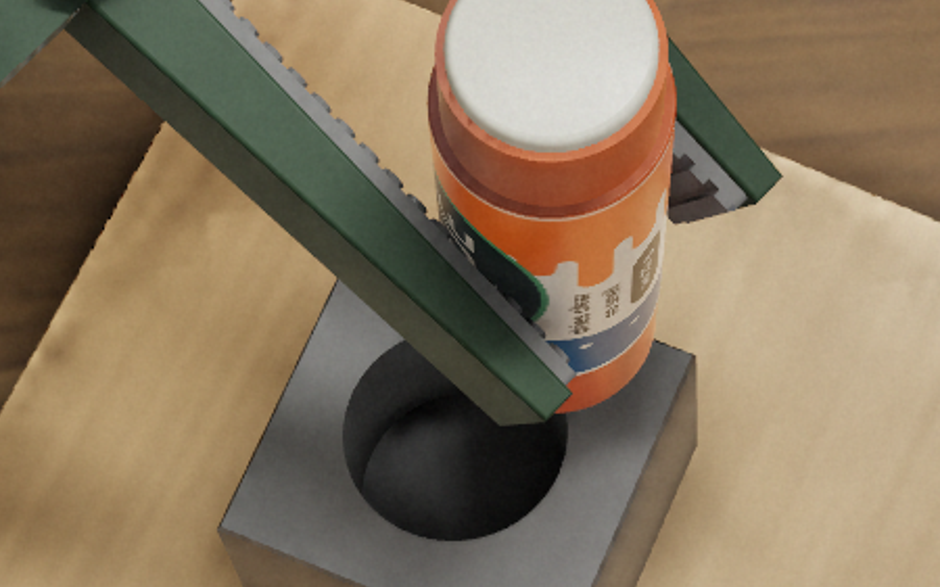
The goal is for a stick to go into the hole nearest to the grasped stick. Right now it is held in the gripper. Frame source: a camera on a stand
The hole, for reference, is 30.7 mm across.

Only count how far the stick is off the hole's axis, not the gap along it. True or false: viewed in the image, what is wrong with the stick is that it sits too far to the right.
True
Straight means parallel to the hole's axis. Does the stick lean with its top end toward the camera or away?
toward
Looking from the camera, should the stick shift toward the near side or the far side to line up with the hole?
Near side
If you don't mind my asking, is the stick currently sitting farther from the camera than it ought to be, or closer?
farther
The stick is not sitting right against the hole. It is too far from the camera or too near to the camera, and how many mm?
Too far from the camera, by 9 mm.
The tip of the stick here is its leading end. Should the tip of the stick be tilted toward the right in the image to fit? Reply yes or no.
yes
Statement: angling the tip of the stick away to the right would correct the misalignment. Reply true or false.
true
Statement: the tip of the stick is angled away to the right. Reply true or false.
false
